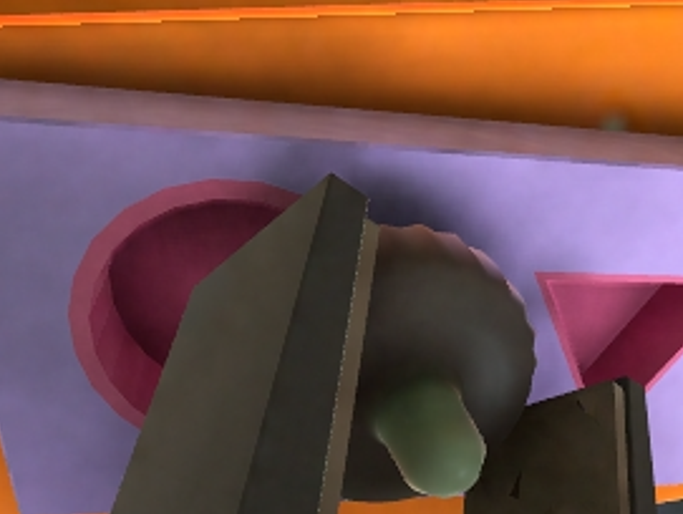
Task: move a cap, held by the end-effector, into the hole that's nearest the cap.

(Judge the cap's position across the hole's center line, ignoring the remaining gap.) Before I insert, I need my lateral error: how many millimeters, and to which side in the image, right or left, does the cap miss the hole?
18.4 mm, right

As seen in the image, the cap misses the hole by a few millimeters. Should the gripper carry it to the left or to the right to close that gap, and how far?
To the left, 18.4 mm

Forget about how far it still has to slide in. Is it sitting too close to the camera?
Yes

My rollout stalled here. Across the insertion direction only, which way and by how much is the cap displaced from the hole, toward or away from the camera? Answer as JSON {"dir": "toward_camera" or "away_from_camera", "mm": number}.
{"dir": "toward_camera", "mm": 1.2}

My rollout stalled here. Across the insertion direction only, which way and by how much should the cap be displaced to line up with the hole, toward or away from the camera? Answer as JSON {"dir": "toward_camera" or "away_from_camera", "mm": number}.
{"dir": "away_from_camera", "mm": 1.2}

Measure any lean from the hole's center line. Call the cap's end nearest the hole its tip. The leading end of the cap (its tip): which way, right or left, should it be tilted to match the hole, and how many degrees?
Right, 8°

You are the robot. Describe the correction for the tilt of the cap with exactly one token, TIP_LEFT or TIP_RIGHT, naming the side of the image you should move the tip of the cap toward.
TIP_RIGHT

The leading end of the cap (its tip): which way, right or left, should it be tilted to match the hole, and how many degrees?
Right, 8°

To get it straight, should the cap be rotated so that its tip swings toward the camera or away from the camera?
Away from the camera

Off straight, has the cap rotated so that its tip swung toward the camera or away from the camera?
Toward the camera
